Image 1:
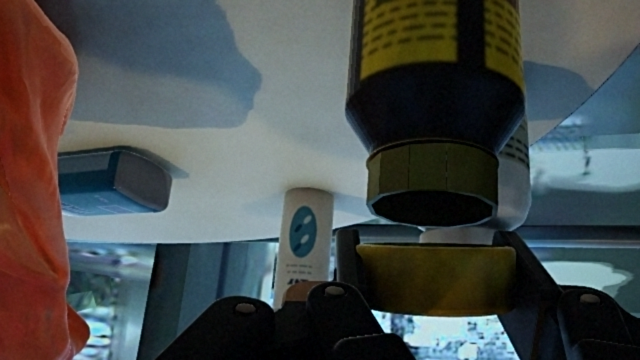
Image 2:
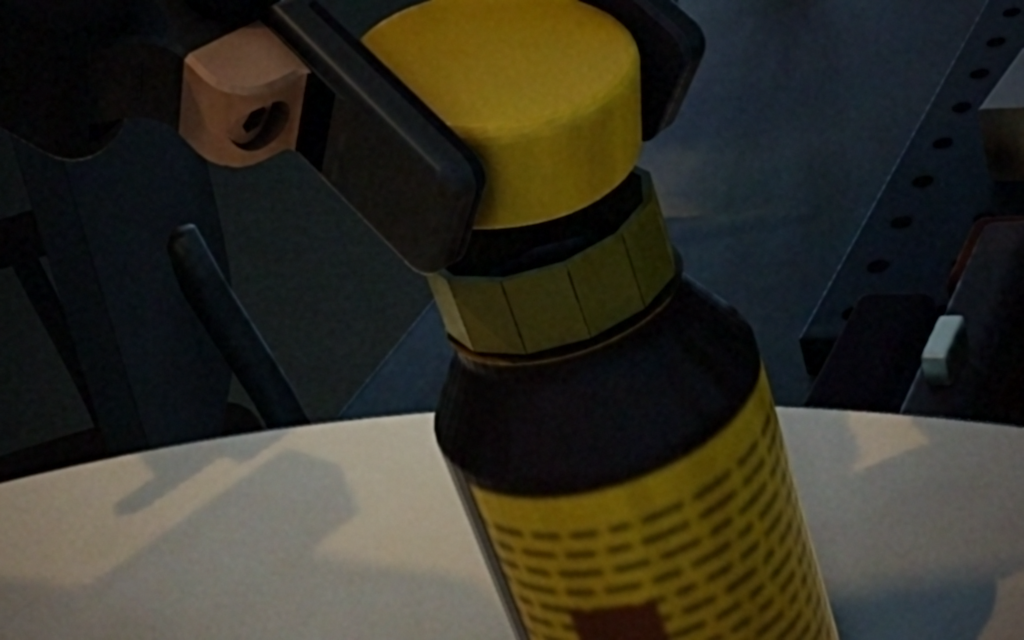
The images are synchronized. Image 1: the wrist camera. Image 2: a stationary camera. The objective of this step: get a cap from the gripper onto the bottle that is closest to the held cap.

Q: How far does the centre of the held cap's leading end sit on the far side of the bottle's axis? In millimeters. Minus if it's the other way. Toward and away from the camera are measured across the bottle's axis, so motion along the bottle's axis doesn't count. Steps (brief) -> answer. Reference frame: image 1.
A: Image 1: leading end at [432, 243], bottle at [431, 210]
Image 2: leading end at [498, 152], bottle at [535, 215]
Let g be the gap along the axis, d the offset away from image 1's camera, and s the offset to the right in image 1
s ≈ 0.5 mm
In image 1 it looks 8.7 mm out along the axis: 0.95 g + 0.3 d = 8.7
In image 2 it looks -2.2 mm across the axis (right is positive): 0.73 d + 0.68 s = -2.2
Solving: g = 10.3 mm, d = -3.5 mm
Final answer: -3.5

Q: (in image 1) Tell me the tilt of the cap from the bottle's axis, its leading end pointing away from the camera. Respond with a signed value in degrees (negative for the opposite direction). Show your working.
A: If it were straight, the cap would be seen about 76° from end-on
It's seen about 92° from end-on
Its rear end leans 92 - 76 = 16° away from the camera, so its leading end points toward the camera
Final answer: -16
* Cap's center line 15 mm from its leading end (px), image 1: [432, 301]
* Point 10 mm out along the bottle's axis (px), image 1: [431, 246]
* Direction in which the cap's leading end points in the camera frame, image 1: [0.02, -1.00, 0.08]
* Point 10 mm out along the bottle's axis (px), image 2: [515, 156]
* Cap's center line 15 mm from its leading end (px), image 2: [490, 62]
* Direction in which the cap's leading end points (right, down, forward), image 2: [0.07, 0.78, 0.62]
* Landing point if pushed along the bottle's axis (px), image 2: [519, 213]
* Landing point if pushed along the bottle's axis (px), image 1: [433, 207]
